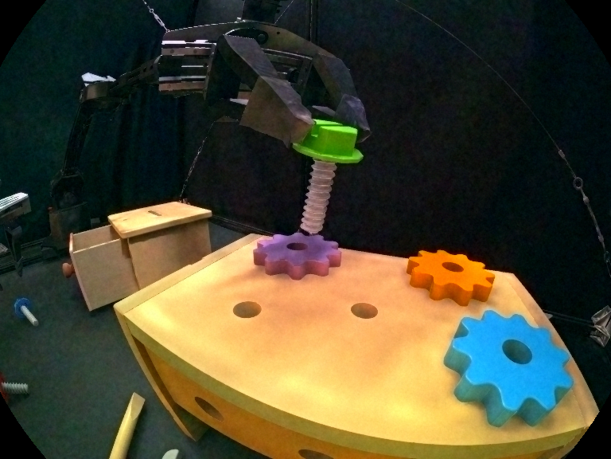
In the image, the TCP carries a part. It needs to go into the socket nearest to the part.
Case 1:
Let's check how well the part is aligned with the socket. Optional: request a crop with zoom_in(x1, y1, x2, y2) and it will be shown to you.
zoom_in(250, 140, 400, 290)
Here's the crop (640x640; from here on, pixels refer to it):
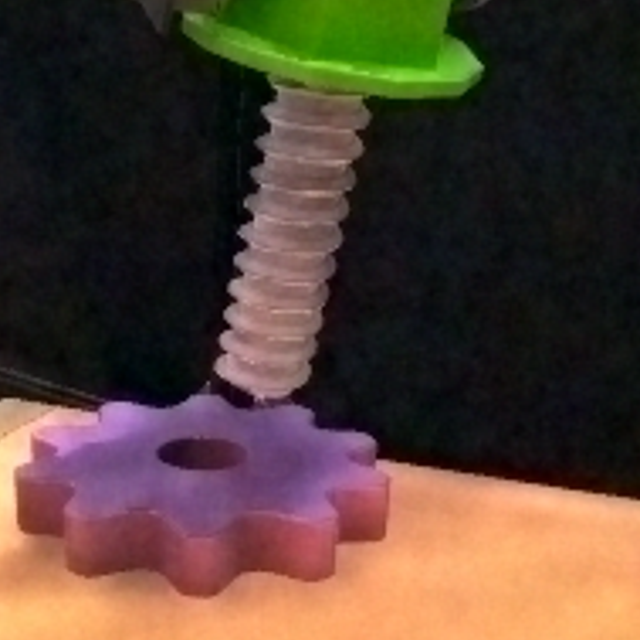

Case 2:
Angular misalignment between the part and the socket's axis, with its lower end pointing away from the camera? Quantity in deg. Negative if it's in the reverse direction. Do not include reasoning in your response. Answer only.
17

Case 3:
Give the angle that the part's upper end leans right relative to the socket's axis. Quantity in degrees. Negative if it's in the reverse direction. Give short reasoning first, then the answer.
Lower end at x=254, y=378
30 mm back along its center line: x=296, y=173
If it were straight, that would be at x=261, y=153
The difference has a component of 32.8 px right
At about 8.06 px/mm, that's 32.8 / 8.06 = 4.1 mm
Its upper end leans asin(4.1 / 30) = 8° that way, so its lower end points left
Final answer: 8

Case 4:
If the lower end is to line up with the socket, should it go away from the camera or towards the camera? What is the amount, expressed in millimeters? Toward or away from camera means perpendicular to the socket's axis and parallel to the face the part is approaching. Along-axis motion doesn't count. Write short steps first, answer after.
Lower end at x=254, y=378, socket at x=203, y=452
Gap along the axis ≈ 12.8 mm
Pushed straight in, it lands at x=251, y=467
Its miss has a component of 13.7 px towards the camera
Scale that way ≈ 2.61 px/mm
Offset = 13.7 / 2.61 = 5.2 mm
Final answer: Away, 5.2 mm

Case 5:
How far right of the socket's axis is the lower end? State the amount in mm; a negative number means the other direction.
6.9

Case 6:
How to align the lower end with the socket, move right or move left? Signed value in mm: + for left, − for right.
6.9

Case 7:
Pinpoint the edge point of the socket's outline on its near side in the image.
x=202, y=470

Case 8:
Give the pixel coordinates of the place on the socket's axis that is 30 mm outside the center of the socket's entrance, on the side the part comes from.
x=207, y=244

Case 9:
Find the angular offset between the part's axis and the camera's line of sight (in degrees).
56°

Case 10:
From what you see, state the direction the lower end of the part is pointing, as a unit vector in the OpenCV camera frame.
[-0.16, 0.81, 0.56]

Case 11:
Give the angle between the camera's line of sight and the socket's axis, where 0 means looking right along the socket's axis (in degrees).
69°

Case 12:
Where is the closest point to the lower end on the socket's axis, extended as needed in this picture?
x=204, y=366
